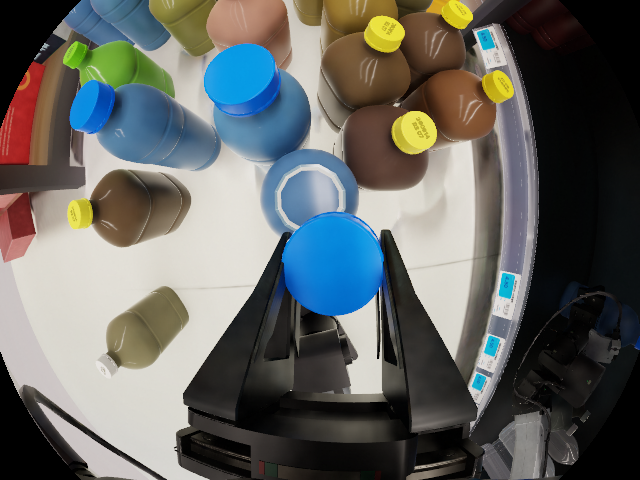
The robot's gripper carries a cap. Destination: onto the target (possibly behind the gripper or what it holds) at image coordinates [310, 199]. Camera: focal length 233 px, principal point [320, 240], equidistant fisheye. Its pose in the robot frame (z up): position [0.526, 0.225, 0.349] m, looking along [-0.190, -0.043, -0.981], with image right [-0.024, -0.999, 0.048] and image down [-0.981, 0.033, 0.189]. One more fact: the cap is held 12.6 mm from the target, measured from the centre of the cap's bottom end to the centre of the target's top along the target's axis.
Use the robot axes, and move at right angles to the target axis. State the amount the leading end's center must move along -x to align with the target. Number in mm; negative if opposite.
-27.0

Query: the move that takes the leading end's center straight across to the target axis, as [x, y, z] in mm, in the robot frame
[27.0, 10.8, 0.0]

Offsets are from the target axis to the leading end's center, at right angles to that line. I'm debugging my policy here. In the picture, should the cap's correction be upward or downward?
Upward

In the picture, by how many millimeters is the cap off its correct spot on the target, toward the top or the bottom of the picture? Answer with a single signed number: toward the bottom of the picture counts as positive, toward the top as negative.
+26.8 mm

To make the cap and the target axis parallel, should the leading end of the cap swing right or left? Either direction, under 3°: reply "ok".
left

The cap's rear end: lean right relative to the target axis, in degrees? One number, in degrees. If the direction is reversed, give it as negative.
-11

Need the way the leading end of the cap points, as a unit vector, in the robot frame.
[-0.04, -0.18, -0.98]

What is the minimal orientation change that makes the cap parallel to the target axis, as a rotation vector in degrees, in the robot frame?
[11, -2, 0]

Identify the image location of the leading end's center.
[335, 258]

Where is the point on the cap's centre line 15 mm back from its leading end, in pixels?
[332, 266]

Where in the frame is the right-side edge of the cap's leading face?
[381, 259]

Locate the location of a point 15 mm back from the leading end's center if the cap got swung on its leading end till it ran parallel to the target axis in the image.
[339, 268]

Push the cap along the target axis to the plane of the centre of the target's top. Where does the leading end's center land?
[332, 251]

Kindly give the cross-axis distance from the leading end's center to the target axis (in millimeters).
29.1 mm
